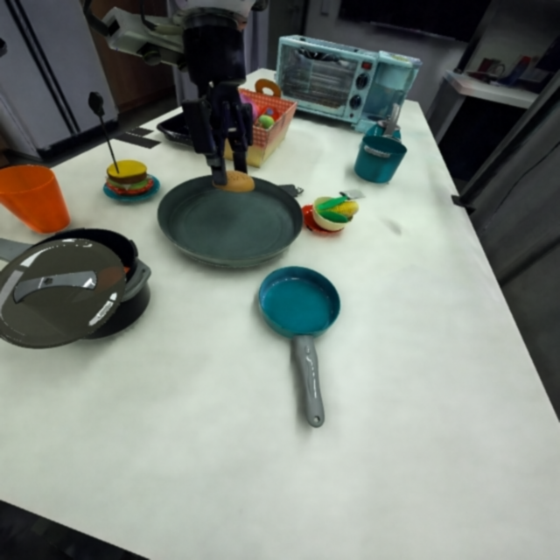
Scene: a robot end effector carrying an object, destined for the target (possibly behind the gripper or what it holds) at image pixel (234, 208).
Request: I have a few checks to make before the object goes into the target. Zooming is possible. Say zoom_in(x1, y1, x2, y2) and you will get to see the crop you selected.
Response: zoom_in(50, 90, 290, 330)
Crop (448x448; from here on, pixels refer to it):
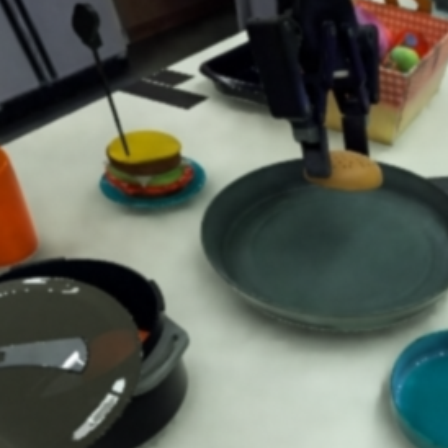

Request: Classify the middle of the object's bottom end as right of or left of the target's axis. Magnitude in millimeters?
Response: 0.3 mm left

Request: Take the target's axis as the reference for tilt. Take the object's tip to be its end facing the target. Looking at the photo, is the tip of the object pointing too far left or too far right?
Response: It's pointing too far left.

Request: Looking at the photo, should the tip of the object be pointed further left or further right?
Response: It should be pointed further right.

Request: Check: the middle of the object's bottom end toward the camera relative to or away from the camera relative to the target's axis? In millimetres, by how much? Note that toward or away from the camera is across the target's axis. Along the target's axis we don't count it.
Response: Unclear from this view: somewhere between 1.0 mm away and 12.0 mm away. I'd look again from closer, or from another side.

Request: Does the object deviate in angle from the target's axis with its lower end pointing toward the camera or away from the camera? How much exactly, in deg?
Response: 14.5 degrees toward

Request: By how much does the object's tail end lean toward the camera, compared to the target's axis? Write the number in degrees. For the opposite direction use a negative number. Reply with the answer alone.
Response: -14.5
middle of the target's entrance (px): (344, 221)
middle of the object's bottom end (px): (343, 179)
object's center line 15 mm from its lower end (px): (344, 161)
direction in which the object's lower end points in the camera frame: [-0.15, 0.81, 0.57]
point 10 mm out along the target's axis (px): (344, 212)
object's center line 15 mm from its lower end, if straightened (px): (343, 162)
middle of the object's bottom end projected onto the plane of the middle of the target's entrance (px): (344, 220)
